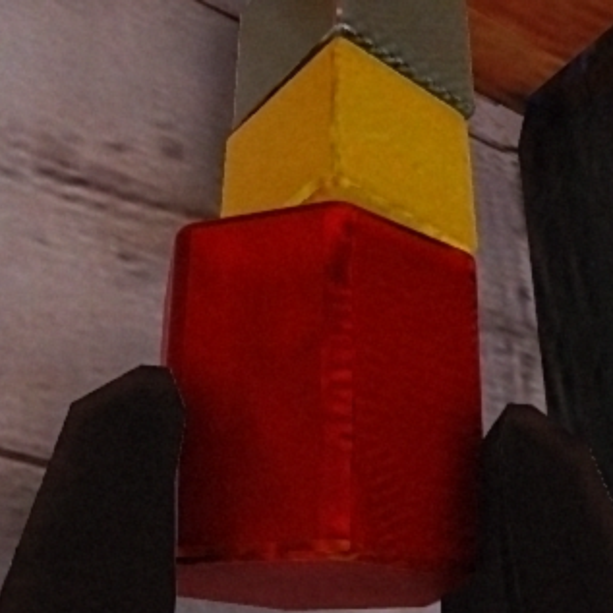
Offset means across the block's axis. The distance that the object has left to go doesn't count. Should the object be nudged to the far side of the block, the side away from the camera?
Yes
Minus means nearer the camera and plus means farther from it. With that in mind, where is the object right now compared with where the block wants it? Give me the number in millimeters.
-18 mm
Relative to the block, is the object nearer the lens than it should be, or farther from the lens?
Nearer
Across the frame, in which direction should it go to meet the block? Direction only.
right
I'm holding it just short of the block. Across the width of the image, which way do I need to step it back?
To the right.
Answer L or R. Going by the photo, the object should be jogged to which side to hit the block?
R
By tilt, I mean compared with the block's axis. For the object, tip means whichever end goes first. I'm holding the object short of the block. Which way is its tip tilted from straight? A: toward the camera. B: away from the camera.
A
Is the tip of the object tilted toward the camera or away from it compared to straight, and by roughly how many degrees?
Toward the camera, 10°
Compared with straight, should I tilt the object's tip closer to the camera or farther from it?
Farther from the camera.
